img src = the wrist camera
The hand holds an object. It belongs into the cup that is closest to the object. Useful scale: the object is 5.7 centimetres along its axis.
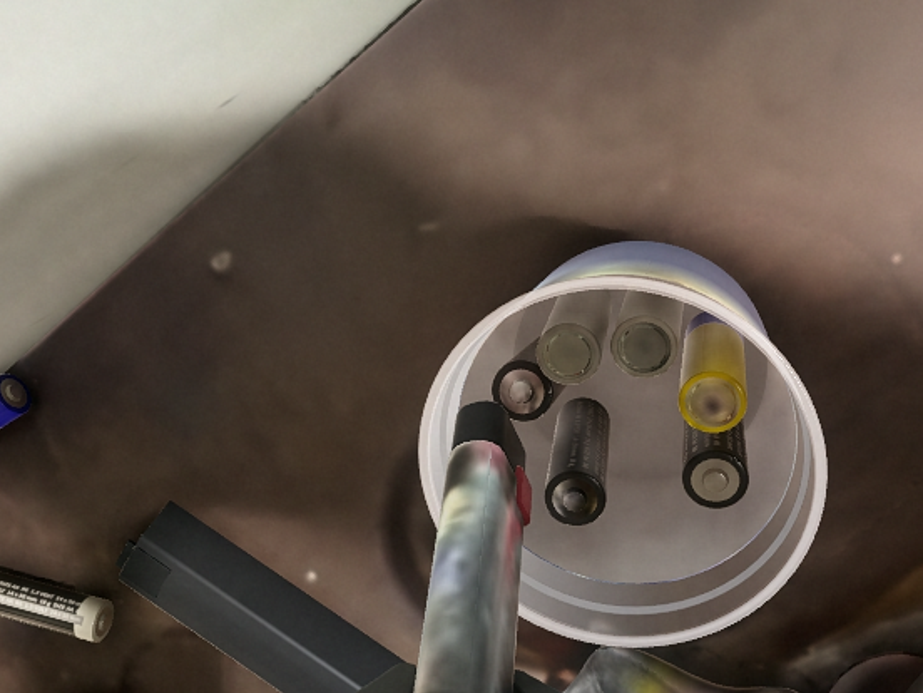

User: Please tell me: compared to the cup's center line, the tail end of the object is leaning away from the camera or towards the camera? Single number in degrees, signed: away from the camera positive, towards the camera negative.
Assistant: 18.2

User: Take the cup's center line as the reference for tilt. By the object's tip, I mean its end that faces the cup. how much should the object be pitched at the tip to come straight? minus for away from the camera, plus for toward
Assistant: -18.2°

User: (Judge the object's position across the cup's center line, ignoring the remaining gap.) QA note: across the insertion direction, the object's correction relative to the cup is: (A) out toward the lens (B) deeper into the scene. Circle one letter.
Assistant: B

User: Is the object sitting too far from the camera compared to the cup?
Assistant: No

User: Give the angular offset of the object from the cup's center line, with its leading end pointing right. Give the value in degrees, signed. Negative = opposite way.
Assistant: -12.2

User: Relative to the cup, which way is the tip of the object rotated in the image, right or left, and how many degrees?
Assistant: Left, 12.2 degrees
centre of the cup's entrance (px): (611, 472)
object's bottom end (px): (491, 434)
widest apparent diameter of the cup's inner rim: 388 px
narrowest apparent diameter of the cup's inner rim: 344 px
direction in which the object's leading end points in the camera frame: [0.14, -0.63, 0.76]
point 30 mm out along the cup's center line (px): (595, 541)
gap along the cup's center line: 35.2 mm
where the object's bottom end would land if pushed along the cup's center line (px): (526, 368)
